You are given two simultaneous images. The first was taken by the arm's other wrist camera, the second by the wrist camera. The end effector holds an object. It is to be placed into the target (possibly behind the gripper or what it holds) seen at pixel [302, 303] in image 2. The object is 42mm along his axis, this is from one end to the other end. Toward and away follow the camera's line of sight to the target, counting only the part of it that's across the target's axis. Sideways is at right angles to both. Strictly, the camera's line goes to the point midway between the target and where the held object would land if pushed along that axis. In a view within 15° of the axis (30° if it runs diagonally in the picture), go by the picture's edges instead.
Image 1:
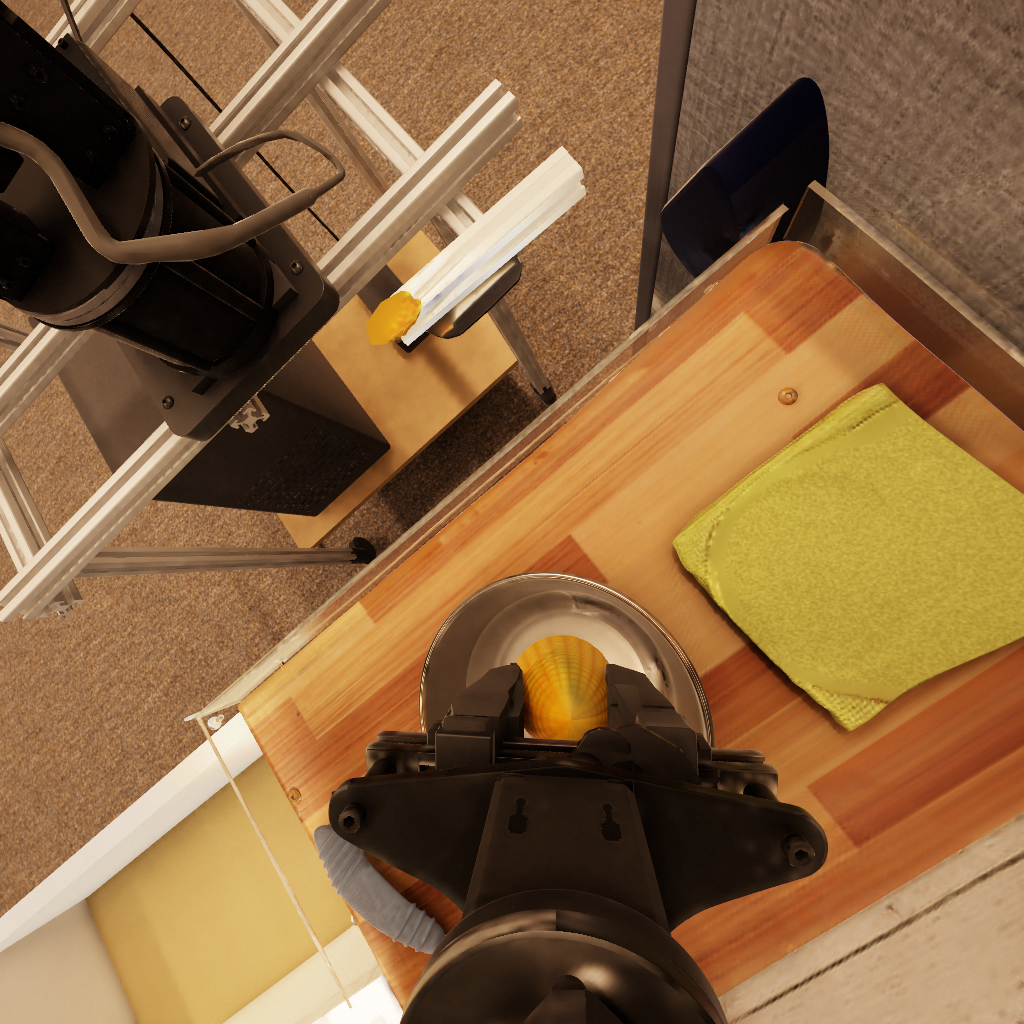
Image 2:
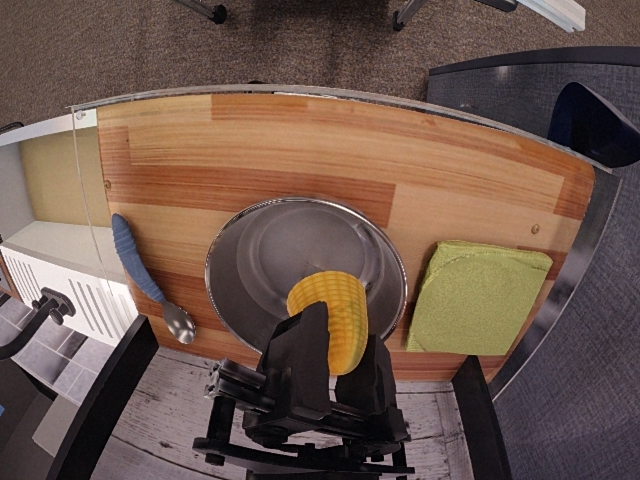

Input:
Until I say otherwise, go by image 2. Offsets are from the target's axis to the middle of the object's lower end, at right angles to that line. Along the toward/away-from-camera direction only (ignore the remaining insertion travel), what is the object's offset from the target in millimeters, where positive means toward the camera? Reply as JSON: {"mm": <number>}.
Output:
{"mm": 8.7}
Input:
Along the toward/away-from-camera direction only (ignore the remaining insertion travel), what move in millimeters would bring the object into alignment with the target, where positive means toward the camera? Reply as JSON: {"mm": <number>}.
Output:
{"mm": -8.7}
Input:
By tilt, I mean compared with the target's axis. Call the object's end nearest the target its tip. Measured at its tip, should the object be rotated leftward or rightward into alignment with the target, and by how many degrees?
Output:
Rightward, 12°
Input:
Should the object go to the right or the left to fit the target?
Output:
It should go to the left.
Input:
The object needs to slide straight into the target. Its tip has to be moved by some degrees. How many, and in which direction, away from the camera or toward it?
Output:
3 degrees, away from the camera.
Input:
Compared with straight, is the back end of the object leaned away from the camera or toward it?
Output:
Away from the camera
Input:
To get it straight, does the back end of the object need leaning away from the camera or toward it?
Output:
Toward the camera
